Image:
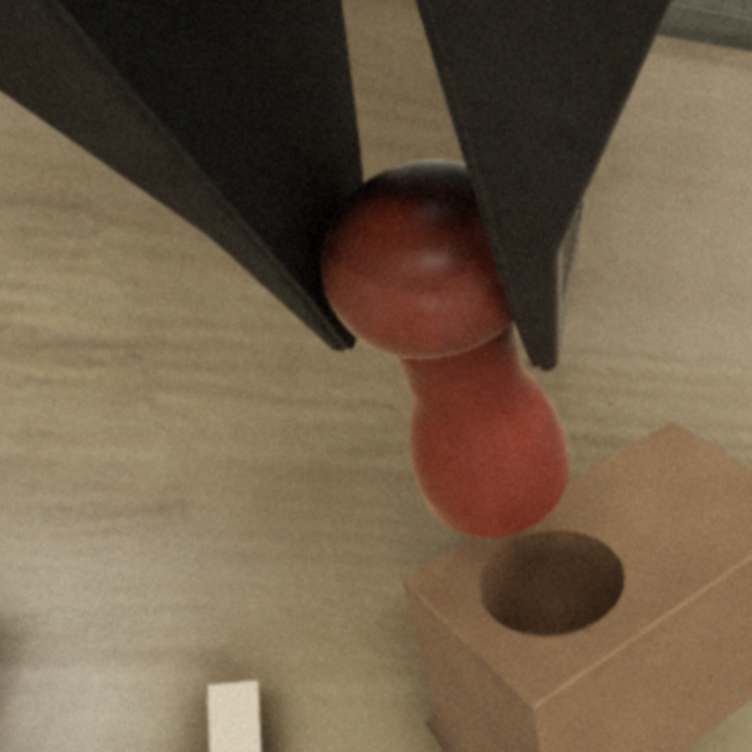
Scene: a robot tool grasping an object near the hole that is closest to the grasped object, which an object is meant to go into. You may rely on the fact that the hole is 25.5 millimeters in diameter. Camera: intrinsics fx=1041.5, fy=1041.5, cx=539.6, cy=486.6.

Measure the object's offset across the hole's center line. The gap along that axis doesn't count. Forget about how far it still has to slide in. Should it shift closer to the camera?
Yes
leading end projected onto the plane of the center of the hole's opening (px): (512, 573)
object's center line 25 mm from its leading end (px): (465, 375)
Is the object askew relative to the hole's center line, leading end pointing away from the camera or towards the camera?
away
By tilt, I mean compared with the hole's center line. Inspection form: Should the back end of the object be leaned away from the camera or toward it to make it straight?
The back end should be leaned 14° away from the camera.
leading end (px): (496, 477)
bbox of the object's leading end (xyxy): [424, 419, 571, 540]
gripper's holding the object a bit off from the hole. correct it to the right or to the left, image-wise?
to the right
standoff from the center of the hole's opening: 2.22 cm
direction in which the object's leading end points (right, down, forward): [0.14, 0.57, 0.81]
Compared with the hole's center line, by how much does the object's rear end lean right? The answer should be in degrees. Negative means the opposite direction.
-5
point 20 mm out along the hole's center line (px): (540, 493)
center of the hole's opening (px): (551, 580)
